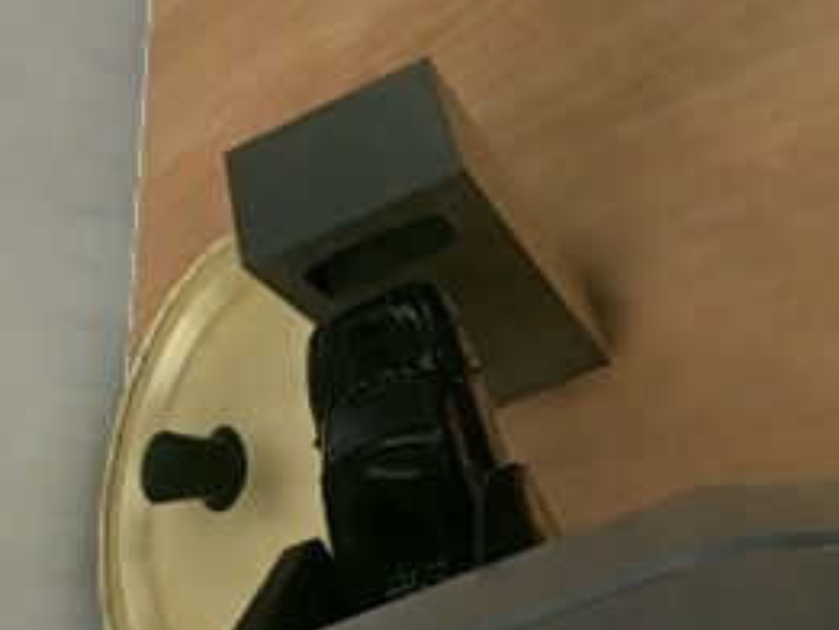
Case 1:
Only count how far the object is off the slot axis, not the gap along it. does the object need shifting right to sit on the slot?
yes

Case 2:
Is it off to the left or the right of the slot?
left

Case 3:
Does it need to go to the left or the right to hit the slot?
right
